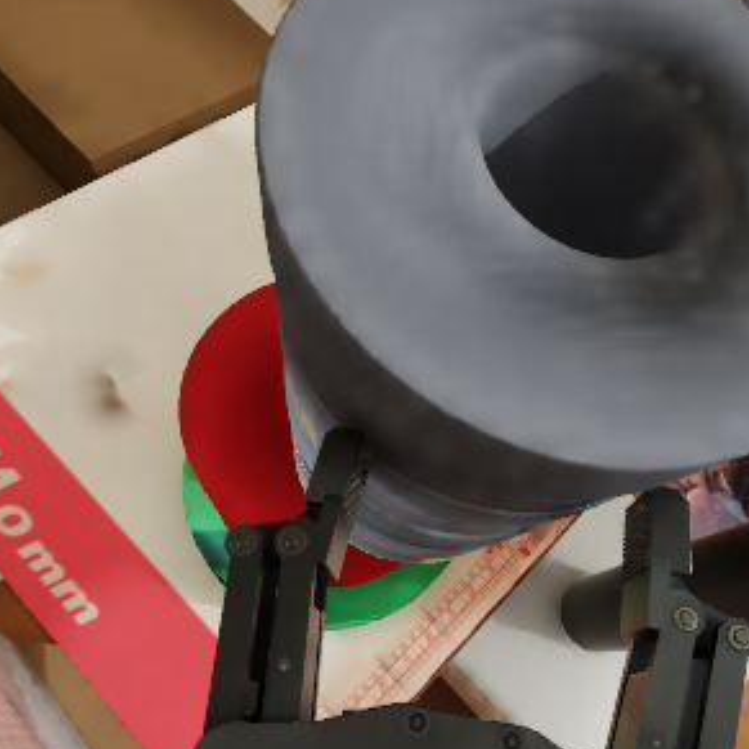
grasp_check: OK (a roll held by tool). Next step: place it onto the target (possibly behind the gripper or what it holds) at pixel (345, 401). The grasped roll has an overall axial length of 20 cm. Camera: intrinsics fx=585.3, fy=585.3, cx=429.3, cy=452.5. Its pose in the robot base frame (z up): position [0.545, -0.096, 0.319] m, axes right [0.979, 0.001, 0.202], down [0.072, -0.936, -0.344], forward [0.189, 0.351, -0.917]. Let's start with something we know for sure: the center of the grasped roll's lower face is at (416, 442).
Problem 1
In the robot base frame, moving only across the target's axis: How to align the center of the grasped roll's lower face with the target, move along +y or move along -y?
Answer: +y
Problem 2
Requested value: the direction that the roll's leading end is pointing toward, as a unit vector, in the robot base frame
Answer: [0.00, 0.08, -1.00]
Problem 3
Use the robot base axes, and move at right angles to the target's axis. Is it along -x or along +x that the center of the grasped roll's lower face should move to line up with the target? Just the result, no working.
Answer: -x
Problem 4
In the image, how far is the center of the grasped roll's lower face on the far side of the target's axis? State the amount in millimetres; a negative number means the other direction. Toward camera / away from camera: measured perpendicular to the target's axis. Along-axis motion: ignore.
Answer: -18.6
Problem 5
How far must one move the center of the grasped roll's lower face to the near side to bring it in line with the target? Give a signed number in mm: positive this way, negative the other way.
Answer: -18.6
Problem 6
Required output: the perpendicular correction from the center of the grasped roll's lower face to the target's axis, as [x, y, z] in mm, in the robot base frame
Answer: [-36.5, 28.4, 0.0]
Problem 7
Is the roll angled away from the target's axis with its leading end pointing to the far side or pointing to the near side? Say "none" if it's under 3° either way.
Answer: far side
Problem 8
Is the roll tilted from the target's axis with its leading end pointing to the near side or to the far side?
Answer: far side
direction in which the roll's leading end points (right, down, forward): [-0.20, 0.27, 0.94]
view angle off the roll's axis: 19.4°
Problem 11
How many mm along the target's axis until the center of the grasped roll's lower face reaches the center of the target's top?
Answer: Can't tell exactly at this size: probably 9 to 43 mm. A closer look would help.
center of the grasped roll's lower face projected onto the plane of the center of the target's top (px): (410, 454)
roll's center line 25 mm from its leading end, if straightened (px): (425, 423)
